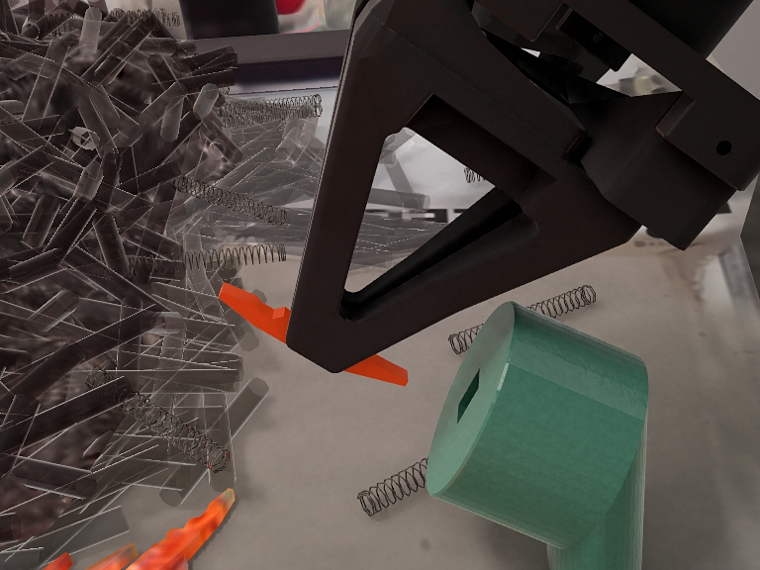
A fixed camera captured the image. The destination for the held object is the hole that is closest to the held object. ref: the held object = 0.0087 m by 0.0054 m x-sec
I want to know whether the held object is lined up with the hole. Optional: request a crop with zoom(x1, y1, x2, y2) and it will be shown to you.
zoom(350, 330, 510, 490)
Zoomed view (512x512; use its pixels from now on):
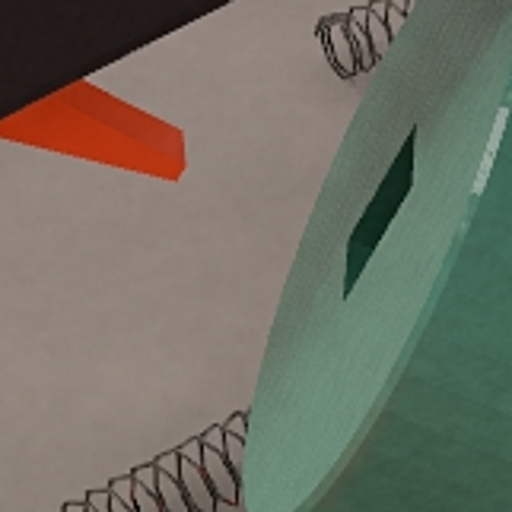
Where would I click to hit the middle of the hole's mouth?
x=379, y=213
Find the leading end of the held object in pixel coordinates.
x=178, y=158
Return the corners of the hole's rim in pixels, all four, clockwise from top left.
x=416, y=122, x=412, y=186, x=342, y=305, x=348, y=239
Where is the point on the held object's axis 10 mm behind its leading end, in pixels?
x=60, y=99
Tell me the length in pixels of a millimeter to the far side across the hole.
2.9
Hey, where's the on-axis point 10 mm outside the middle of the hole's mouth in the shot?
x=253, y=160
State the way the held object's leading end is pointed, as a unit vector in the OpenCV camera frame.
[0.87, 0.45, 0.22]
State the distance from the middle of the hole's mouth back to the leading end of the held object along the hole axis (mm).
14.3
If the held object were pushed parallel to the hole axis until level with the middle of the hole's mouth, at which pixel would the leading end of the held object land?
x=355, y=232
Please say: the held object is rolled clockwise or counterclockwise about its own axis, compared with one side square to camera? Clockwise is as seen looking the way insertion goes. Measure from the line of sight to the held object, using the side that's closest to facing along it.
Clockwise
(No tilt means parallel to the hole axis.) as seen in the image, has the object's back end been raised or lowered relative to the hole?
it's been raised.
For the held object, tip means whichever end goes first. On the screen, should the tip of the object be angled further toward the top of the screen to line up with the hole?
Yes
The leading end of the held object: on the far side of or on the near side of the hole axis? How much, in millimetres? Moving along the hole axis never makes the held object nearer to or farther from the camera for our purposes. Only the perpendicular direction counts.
5.0 mm to the far side
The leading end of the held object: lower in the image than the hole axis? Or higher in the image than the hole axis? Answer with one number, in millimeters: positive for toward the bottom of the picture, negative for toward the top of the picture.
1.9
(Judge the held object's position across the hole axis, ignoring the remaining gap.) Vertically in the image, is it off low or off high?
Low
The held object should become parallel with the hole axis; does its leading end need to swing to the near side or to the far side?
Near side
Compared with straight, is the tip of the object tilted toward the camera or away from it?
The tip is tilted 8° away from the camera.
